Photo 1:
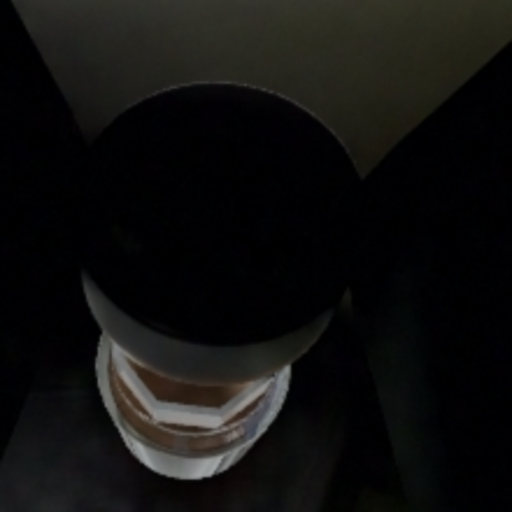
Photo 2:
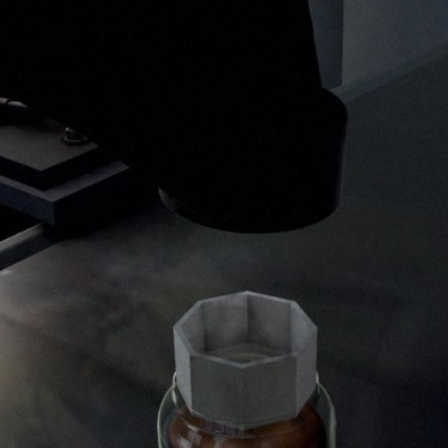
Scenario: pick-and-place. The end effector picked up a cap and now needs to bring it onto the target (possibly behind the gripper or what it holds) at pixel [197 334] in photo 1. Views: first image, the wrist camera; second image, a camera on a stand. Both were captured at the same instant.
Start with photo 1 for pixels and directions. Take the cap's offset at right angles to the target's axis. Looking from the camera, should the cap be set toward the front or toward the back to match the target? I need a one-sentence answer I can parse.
It should be set toward the front.
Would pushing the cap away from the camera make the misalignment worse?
Yes
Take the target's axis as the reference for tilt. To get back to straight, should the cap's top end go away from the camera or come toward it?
Toward
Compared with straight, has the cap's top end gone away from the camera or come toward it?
Away
